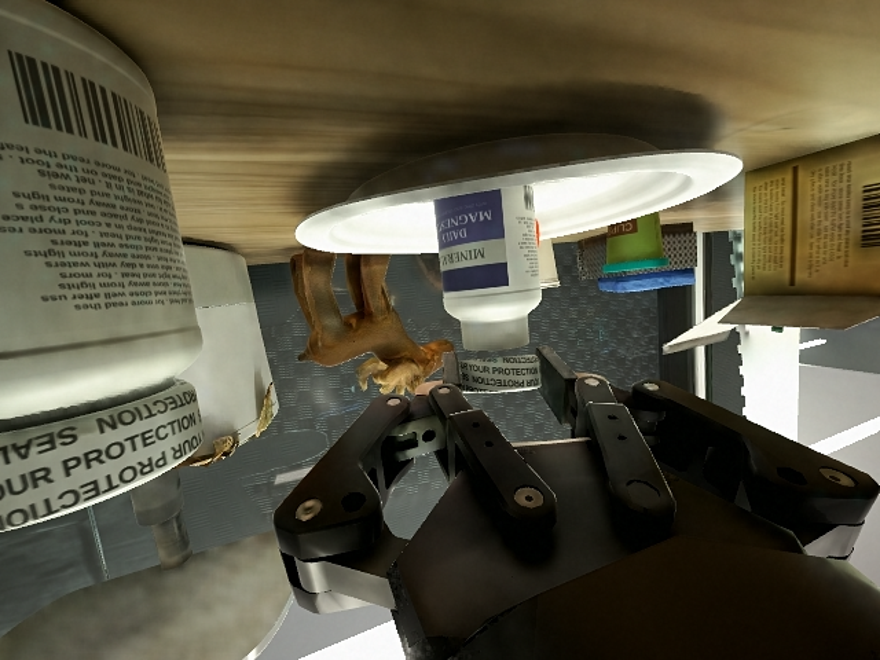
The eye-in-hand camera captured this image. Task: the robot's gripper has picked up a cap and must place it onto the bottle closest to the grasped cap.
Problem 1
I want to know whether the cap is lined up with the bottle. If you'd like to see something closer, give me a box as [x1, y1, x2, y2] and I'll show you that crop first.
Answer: [440, 300, 580, 440]
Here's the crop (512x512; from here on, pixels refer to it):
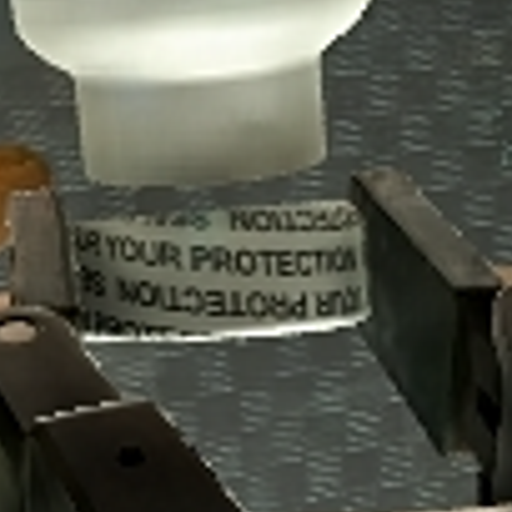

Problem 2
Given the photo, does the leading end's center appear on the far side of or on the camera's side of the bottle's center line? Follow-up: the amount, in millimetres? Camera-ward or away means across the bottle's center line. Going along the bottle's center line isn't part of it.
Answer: Hard to tell from this view: probably between 10.0 mm to the camera's side and 6.0 mm to the far side. A closer look or another angle would help.

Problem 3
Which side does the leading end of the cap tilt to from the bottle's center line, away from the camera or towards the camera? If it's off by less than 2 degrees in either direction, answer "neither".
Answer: Away

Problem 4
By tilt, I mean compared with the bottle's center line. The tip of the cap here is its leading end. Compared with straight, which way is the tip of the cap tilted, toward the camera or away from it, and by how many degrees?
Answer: Away from the camera, 13°
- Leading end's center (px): [208, 212]
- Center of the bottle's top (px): [203, 163]
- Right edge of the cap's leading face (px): [356, 200]
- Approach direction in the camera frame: [-0.11, -0.99, -0.12]
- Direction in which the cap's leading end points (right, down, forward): [-0.08, -0.99, 0.11]
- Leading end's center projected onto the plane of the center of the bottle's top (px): [204, 164]
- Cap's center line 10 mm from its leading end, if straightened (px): [214, 284]
